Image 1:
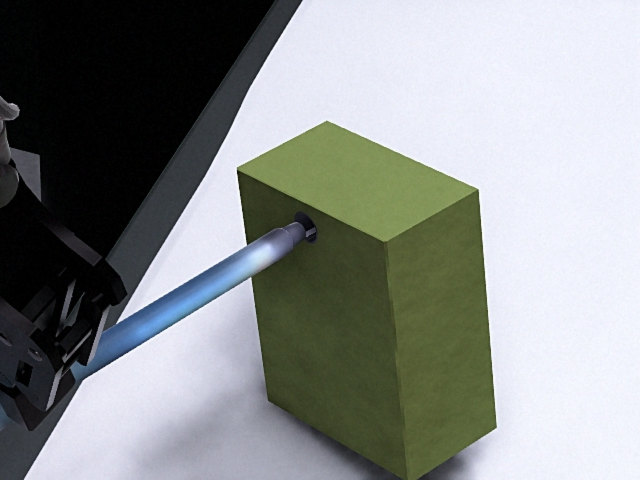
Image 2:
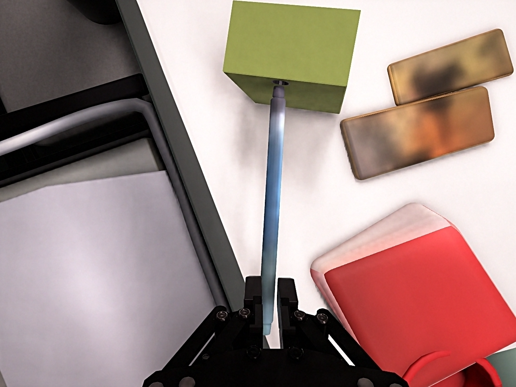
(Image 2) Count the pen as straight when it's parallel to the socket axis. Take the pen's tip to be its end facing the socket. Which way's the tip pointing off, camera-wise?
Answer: Away from the camera.
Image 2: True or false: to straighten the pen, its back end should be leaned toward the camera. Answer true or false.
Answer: false
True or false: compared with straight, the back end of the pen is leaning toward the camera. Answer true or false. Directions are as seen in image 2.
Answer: true
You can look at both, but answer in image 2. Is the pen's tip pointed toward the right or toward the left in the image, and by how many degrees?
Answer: Toward the left, 6.1°
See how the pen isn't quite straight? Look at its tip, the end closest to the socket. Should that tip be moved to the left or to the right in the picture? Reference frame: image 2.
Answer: Right
